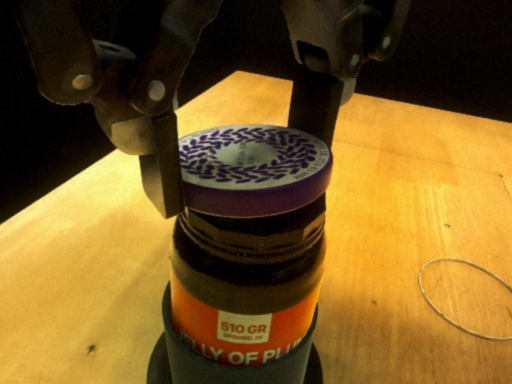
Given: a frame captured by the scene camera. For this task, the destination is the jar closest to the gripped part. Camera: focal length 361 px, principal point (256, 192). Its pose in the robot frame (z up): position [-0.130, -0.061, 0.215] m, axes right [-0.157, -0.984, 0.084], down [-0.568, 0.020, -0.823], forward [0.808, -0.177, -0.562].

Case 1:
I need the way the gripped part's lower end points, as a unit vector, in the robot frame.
[-0.11, -0.09, -0.99]
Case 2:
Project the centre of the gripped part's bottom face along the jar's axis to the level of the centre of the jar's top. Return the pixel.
(246, 184)
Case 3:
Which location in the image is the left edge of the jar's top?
(181, 180)
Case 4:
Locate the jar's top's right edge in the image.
(327, 193)
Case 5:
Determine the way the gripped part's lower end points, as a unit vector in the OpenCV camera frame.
[0.02, 0.88, 0.48]
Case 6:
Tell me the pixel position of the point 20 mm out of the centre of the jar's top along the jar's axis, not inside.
(258, 143)
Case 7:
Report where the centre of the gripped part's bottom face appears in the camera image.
(247, 173)
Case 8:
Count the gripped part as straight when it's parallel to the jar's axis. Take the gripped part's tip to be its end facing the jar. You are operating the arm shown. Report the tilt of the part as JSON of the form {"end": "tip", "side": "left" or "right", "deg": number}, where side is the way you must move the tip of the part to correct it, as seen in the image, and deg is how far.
{"end": "tip", "side": "left", "deg": 6}
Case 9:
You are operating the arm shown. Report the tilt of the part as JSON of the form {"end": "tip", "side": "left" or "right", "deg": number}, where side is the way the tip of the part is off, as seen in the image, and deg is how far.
{"end": "tip", "side": "right", "deg": 6}
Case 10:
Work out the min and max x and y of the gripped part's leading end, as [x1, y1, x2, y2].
[163, 143, 330, 218]
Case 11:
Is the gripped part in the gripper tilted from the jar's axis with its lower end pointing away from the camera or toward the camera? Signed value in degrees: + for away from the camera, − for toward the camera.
-5
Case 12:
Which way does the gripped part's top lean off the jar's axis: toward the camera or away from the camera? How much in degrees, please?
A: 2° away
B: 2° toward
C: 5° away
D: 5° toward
C
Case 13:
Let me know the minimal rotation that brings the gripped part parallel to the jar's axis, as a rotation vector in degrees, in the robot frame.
[5, -6, 0]
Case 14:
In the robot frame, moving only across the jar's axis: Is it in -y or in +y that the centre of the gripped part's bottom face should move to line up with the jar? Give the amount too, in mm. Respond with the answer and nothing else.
3 mm -y
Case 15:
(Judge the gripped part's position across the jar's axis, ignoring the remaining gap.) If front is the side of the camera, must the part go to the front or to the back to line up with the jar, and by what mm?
To the front, 1 mm.
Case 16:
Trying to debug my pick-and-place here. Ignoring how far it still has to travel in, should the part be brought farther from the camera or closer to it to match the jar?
Closer
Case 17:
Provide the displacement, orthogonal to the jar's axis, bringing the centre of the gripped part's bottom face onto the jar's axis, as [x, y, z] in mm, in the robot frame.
[-1.8, -3.0, 0.0]
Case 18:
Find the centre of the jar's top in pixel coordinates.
(254, 187)
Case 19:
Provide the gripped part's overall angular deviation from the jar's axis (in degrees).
8
